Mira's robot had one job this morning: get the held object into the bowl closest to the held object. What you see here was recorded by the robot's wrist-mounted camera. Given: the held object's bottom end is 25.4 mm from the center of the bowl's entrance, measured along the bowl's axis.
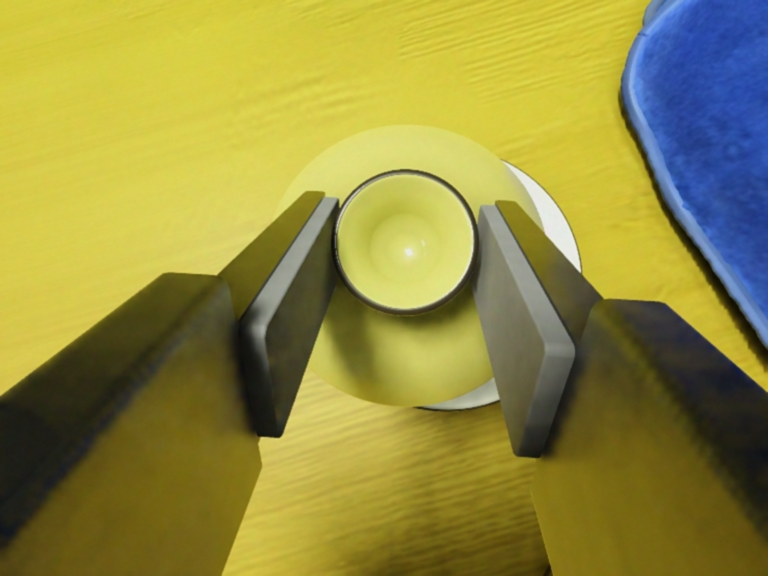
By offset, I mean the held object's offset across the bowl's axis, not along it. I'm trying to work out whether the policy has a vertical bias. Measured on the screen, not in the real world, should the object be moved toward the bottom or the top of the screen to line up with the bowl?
Top

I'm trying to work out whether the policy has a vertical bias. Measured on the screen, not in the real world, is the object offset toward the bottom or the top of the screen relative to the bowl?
Bottom

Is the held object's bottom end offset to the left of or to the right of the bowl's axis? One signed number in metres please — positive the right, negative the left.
-0.0126

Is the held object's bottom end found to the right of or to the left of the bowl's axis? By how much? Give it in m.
Left, 0.0126 m

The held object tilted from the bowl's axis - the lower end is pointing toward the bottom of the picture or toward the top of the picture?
Up

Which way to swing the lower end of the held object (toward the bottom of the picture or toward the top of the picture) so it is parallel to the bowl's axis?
Down

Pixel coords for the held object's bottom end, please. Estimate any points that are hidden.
(404, 262)

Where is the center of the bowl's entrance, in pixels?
(442, 269)

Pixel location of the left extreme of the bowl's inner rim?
(313, 271)

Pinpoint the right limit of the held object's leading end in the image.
(547, 260)

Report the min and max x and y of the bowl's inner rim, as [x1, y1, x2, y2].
[314, 152, 576, 402]

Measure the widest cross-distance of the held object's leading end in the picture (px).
281 px

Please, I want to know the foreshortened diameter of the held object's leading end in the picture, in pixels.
277 px

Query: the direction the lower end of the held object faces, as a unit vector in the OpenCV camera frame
[0.05, 0.07, 1.00]

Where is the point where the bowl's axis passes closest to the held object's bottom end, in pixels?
(450, 244)

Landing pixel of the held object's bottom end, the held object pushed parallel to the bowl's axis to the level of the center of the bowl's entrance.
(404, 284)
